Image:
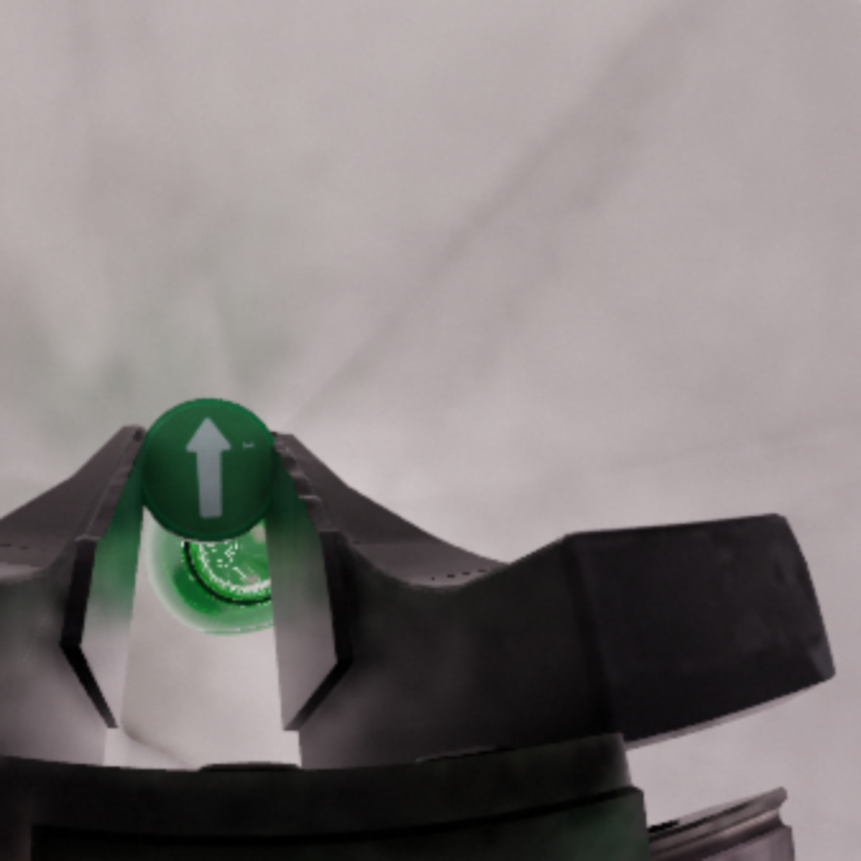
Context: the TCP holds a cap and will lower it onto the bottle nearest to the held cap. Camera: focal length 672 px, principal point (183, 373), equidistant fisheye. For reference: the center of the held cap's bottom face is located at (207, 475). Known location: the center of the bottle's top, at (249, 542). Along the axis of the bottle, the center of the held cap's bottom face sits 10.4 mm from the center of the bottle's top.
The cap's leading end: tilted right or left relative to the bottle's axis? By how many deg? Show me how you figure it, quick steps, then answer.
Leading end at (207, 475)
10 mm back along its center line: (208, 470)
If it were straight, that would be at (208, 469)
The difference has a component of 0.8 px right
At about 4.96 px/mm, that's 0.8 / 4.96 = 0.2 mm
Its rear end leans asin(0.2 / 10) = 1° that way, so its leading end points left
Answer: 1° left
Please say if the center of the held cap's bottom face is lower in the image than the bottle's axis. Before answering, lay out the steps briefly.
Leading end at (207, 475), bottle at (249, 542)
Gap along the axis ≈ 10.4 mm
Pushed straight on, it lands at (207, 481)
Its miss has a component of 62.3 px up in the image
Scale that way ≈ 4.31 px/mm
Offset = 62.3 / 4.31 = 14.5 mm
Answer: No
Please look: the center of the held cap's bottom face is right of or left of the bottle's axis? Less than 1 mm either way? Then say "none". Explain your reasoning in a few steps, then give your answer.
Leading end at (207, 475), bottle at (249, 542)
Gap along the axis ≈ 10.4 mm
Pushed straight on, it lands at (207, 481)
Its miss has a component of 42.1 px left
Scale that way ≈ 4.35 px/mm
Offset = 42.1 / 4.35 = 9.7 mm
Answer: Left
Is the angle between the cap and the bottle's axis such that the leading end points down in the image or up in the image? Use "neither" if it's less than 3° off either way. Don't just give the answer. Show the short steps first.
Leading end at (207, 475)
10 mm back along its center line: (208, 470)
If it were straight, that would be at (208, 469)
The difference has a component of 0.6 px down in the image
At about 4.9 px/mm, that's 0.6 / 4.9 = 0.1 mm
Its rear end leans asin(0.1 / 10) = 1° that way, so its leading end points up in the image
Answer: neither
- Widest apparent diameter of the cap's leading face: 138 px
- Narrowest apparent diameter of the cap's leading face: 135 px
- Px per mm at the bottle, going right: 4.4
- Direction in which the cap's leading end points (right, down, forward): [0.01, 0.26, 0.97]
